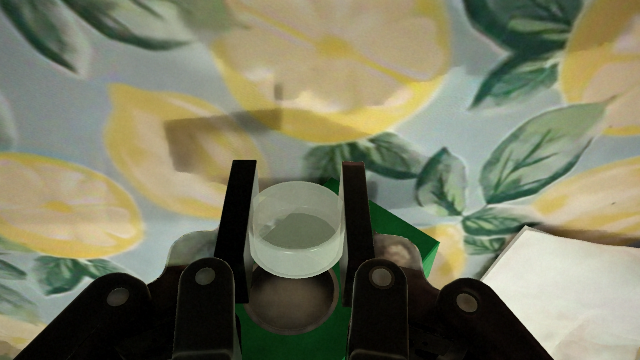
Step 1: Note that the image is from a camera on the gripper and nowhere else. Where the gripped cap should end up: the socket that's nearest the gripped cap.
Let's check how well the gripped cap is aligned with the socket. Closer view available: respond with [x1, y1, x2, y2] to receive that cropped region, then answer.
[140, 120, 380, 360]
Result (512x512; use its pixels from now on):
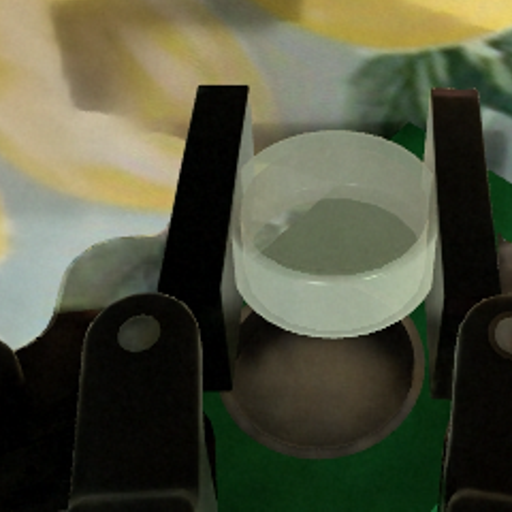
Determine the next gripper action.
Tilt the gripped cap's tail end 7.0 deg to the near side, pivoting on its leading end. Move the gripped cap 2.6 mm left and 6.5 mm to the far side. Then guide it straight in.
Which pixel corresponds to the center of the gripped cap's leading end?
(335, 260)
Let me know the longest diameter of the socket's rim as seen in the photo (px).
188
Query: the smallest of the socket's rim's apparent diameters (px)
164
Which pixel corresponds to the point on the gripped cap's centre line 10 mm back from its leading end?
(334, 207)
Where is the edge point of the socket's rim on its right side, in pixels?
(414, 356)
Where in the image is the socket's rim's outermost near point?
(323, 449)
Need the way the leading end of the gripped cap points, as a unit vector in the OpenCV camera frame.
[-0.02, 0.77, 0.64]
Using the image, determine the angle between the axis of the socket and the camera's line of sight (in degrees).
30.8
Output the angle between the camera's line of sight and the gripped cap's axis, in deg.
43.2
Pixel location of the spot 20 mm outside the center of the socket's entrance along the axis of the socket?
(318, 291)
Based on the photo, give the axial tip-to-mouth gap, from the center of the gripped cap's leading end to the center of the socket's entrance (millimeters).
36.6
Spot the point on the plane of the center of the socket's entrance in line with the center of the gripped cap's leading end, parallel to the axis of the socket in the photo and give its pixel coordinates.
(338, 395)
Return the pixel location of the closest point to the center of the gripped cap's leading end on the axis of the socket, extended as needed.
(315, 223)
